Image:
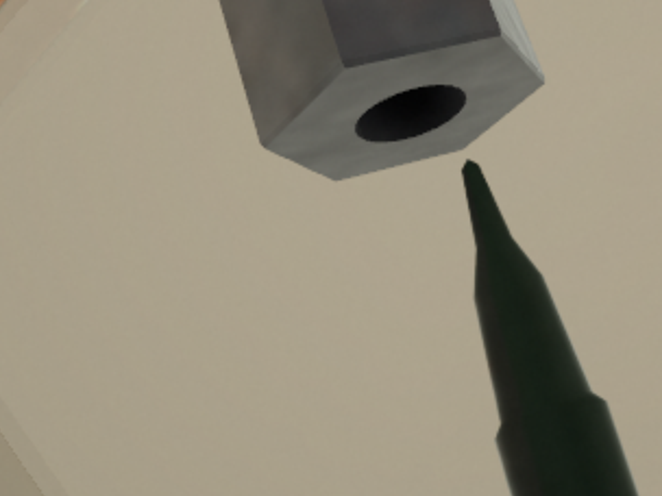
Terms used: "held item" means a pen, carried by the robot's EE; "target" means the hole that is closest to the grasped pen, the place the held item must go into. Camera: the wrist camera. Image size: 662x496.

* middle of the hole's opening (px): (411, 114)
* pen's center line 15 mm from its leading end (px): (520, 323)
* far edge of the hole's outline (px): (419, 135)
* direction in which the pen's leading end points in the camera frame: [-0.32, -0.87, 0.37]
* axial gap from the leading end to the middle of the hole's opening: 7 mm
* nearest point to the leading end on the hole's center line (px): (434, 180)
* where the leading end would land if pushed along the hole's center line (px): (443, 91)
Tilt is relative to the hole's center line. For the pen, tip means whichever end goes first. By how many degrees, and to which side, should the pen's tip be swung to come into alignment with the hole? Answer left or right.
2 degrees, left
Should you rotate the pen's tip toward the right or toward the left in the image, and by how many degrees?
Toward the left, 2°
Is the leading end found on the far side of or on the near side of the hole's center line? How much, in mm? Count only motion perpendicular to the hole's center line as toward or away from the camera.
2 mm to the near side
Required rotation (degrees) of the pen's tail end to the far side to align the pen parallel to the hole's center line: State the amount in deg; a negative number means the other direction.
2
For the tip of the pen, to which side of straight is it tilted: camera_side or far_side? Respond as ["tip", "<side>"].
["tip", "far_side"]
